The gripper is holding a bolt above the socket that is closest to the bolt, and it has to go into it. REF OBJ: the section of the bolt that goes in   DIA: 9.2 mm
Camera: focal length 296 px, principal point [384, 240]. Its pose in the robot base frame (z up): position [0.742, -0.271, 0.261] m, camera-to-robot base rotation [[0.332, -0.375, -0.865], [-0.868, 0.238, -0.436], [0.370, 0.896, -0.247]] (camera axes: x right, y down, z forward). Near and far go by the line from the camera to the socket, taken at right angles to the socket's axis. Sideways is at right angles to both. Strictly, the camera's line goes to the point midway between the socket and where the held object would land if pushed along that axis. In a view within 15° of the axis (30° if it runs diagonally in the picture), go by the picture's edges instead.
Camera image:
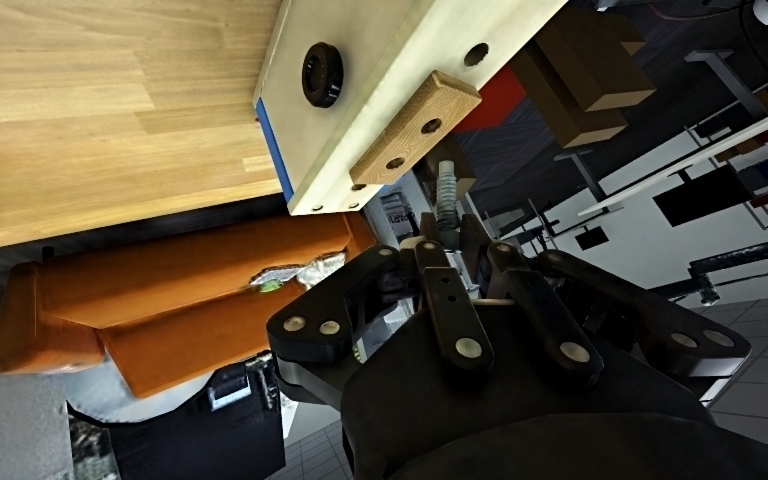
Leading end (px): [446, 163]
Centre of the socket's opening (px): [431, 126]
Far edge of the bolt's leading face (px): [447, 166]
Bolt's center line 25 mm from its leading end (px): [446, 204]
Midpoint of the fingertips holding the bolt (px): [445, 229]
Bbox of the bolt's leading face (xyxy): [438, 159, 453, 166]
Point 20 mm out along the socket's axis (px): [445, 154]
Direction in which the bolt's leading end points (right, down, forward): [0.03, -0.98, 0.18]
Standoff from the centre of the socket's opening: 25 mm
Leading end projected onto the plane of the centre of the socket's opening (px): [428, 128]
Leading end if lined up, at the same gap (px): [449, 161]
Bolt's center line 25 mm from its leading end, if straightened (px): [465, 200]

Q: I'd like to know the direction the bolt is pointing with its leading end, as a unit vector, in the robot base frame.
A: [0.23, -0.34, -0.91]

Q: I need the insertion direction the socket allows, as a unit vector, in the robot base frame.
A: [0.00, 0.00, -1.00]
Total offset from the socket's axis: 2 mm
